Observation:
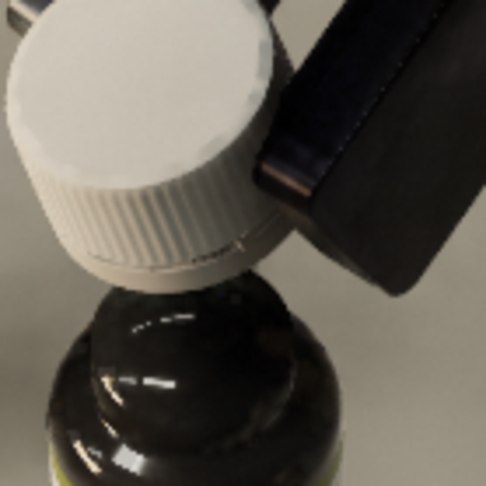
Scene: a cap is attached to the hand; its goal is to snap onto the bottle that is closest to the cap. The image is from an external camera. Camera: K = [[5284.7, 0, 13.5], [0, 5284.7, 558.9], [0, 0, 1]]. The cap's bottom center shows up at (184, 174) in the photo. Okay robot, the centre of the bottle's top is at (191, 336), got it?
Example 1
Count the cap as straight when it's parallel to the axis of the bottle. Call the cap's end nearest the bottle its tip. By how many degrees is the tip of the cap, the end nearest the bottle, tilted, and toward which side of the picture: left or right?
13° to the right

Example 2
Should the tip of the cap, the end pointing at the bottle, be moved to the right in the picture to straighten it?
No

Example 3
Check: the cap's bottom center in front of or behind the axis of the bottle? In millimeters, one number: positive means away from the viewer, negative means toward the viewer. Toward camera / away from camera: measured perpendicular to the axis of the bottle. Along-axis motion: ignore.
0

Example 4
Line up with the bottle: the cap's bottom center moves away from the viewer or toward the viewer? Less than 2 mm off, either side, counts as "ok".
ok
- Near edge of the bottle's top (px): (195, 419)
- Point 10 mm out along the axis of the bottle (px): (188, 258)
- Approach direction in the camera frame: [0.05, 0.56, 0.82]
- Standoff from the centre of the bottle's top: 21 mm
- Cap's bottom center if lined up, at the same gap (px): (184, 169)
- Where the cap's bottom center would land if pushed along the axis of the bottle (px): (192, 340)
